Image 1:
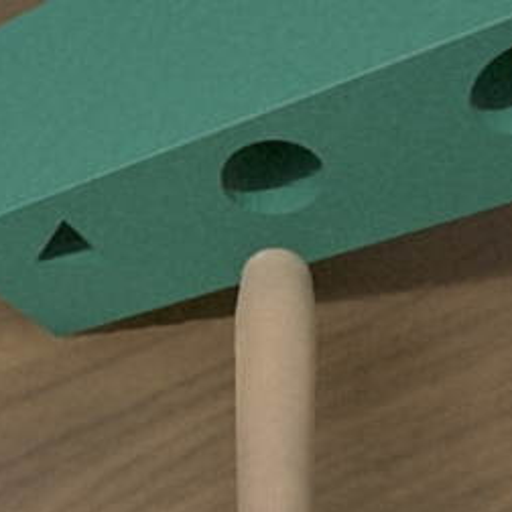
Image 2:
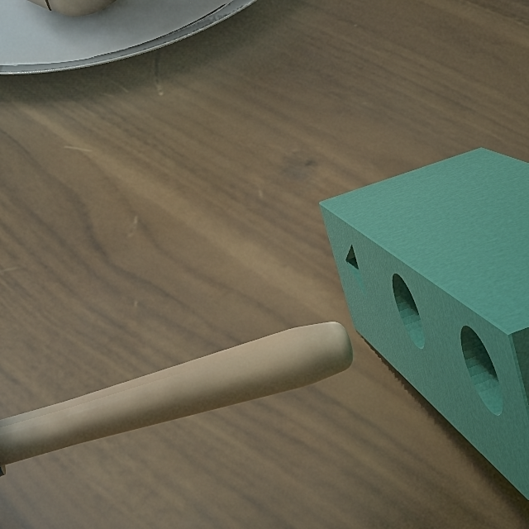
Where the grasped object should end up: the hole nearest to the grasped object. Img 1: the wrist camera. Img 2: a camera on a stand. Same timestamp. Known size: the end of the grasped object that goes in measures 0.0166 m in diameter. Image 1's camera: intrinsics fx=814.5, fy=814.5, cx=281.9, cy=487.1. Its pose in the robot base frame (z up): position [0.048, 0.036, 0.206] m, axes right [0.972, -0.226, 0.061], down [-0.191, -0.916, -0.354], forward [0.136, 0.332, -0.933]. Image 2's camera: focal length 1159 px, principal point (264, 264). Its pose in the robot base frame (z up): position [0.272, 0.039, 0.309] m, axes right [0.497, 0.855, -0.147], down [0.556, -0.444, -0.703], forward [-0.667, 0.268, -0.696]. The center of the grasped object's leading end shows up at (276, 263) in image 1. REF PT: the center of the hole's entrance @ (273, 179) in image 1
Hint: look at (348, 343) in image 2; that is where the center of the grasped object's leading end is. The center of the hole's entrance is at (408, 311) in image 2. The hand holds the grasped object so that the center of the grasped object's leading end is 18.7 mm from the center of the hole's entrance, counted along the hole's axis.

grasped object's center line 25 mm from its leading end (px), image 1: (275, 364)
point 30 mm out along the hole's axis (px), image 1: (276, 298)
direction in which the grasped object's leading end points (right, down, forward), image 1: [0.00, -0.91, 0.40]
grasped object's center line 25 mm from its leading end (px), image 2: (263, 367)
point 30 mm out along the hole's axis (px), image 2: (308, 346)
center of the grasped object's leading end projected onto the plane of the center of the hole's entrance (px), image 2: (409, 321)
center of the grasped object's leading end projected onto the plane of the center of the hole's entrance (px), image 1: (274, 192)
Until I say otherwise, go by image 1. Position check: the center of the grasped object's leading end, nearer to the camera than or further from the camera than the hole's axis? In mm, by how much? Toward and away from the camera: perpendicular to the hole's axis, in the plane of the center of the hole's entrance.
4 mm further
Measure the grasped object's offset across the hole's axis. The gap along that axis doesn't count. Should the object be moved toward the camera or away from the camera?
toward the camera
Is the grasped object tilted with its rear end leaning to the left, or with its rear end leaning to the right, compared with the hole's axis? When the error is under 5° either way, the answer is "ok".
ok
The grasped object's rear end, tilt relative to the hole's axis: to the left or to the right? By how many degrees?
1° left
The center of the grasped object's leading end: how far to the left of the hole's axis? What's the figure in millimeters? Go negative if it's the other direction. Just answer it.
0
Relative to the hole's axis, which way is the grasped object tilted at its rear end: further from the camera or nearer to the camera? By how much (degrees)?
3° nearer
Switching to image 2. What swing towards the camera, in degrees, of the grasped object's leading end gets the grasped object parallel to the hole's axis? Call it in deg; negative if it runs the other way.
+1
